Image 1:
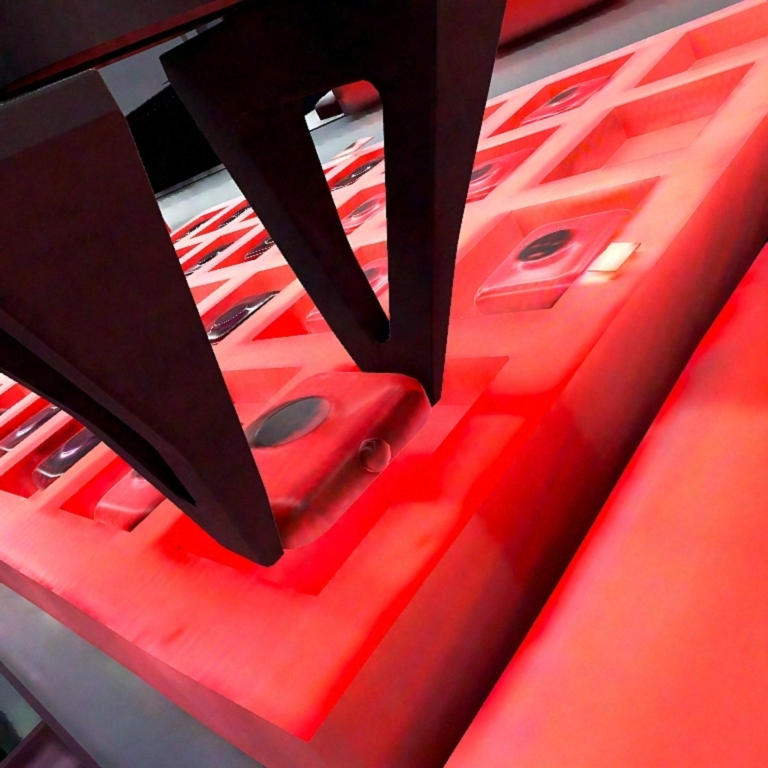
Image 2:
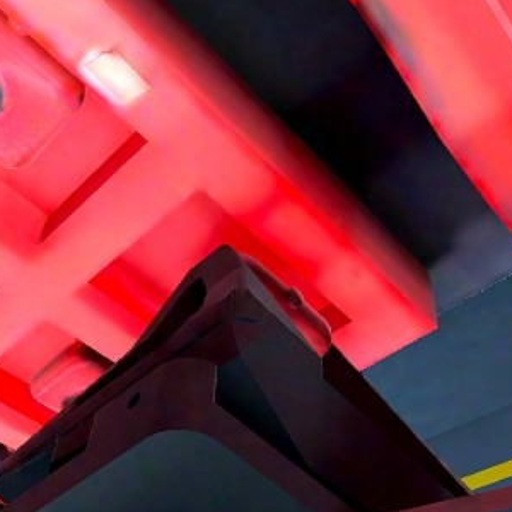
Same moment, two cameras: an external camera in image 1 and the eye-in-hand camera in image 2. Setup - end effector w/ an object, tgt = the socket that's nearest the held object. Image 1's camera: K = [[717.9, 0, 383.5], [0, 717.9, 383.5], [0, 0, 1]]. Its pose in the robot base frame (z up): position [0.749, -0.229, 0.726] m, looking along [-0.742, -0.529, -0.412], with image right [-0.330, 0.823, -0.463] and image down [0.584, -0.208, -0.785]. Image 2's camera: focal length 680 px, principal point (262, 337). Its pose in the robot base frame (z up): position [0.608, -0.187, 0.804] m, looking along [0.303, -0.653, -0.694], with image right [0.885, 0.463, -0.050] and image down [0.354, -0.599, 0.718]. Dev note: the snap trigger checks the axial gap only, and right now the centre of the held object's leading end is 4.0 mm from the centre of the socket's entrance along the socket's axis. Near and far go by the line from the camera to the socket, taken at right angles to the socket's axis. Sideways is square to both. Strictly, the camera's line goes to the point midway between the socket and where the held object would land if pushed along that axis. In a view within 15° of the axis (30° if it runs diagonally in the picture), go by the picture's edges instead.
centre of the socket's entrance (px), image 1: (342, 452)
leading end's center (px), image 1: (317, 465)
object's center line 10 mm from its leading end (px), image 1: (294, 423)
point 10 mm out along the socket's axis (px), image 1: (316, 414)
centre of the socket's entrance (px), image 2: (222, 301)
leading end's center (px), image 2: (248, 320)
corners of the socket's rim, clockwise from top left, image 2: (86, 281), (199, 186), (354, 320), (238, 388)
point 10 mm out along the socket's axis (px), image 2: (218, 325)
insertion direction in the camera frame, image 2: [0.05, -0.72, 0.69]
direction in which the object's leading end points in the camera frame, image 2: [0.05, -0.65, 0.76]
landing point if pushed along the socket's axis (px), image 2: (249, 310)
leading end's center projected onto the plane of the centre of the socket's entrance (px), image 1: (328, 481)

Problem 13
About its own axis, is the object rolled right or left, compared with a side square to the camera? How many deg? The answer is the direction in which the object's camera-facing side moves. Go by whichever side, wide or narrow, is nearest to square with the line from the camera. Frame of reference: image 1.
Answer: 31° right

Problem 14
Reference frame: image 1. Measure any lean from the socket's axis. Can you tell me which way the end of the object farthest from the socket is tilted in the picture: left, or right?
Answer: Right

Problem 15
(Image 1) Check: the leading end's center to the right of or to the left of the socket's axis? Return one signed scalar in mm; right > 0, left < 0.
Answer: -5.2

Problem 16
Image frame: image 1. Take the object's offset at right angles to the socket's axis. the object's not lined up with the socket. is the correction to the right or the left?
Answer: to the right

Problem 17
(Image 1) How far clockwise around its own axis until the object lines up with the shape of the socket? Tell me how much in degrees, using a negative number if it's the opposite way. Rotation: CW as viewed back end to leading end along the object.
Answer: 1

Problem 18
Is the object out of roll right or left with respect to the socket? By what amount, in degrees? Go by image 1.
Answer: 1° right

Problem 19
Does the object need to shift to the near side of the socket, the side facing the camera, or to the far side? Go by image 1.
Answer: far
